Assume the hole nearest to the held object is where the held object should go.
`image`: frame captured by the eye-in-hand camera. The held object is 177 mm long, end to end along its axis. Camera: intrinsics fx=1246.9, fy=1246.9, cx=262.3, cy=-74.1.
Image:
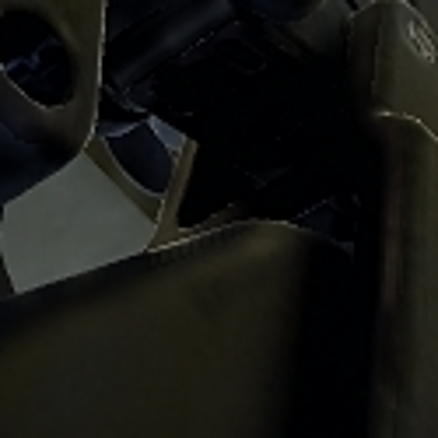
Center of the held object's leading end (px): (159, 130)
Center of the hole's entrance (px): (139, 149)
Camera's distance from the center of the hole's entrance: 17.8 cm
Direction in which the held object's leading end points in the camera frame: [-0.78, 0.53, 0.34]
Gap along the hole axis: 1.3 mm
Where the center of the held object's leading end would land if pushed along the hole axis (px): (153, 135)

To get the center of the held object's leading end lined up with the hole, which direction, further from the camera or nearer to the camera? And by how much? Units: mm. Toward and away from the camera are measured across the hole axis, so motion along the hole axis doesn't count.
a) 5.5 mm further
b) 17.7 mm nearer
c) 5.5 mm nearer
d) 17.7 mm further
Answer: c

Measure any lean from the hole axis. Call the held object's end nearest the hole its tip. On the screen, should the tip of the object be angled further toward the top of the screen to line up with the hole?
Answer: No

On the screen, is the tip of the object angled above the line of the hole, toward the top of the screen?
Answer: Yes
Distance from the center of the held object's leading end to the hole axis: 5.6 mm
